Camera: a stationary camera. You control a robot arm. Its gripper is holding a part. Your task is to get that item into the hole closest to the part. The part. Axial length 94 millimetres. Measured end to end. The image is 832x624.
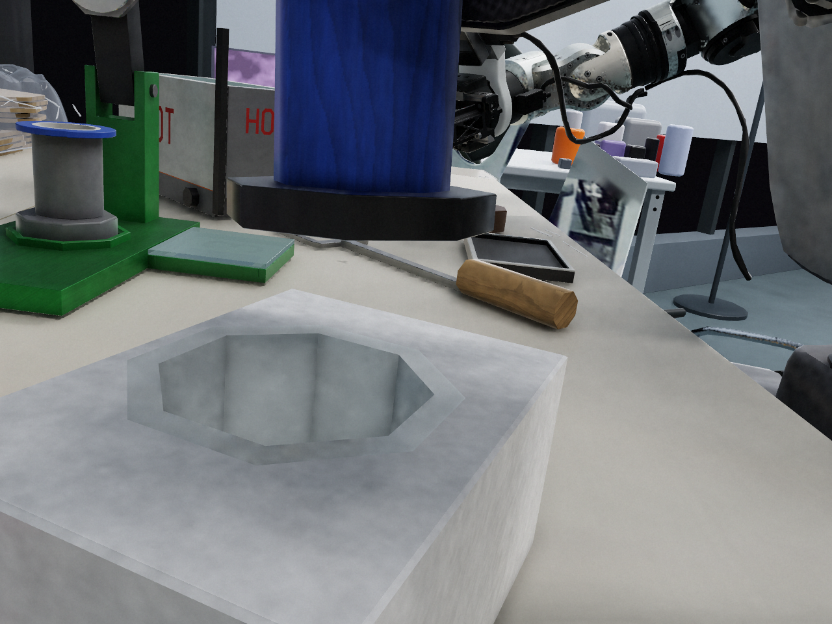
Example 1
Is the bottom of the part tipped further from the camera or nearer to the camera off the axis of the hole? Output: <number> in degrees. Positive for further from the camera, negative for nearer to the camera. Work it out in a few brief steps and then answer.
If it were straight, the part would be seen about 79° from end-on
It's seen about 84° from end-on
Its rear end leans 84 - 79 = 5° further from the camera, so its bottom points nearer to the camera
Answer: -5

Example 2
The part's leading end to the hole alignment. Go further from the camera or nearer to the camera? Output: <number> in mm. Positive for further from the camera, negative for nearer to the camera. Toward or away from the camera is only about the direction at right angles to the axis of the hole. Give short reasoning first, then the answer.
Bottom at (360, 223), hole at (296, 379)
Gap along the axis ≈ 29.9 mm
Pushed straight in, it lands at (347, 371)
Its miss has a component of 10.9 px further from the camera
Scale that way ≈ 2.05 px/mm
Offset = 10.9 / 2.05 = 5.3 mm
Answer: -5.3

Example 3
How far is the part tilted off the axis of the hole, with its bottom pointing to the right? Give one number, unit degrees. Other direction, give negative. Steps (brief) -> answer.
Bottom at (360, 223)
30 mm back along its center line: (367, 53)
If it were straight, that would be at (375, 53)
The difference has a component of 7.5 px to the left
At about 5.74 px/mm, that's 7.5 / 5.74 = 1.3 mm
Its rear end leans asin(1.3 / 30) = 2° that way, so its bottom points to the right
Answer: +2
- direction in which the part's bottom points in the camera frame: [-0.06, 0.97, 0.23]
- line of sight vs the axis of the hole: 66°
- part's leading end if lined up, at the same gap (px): (306, 224)
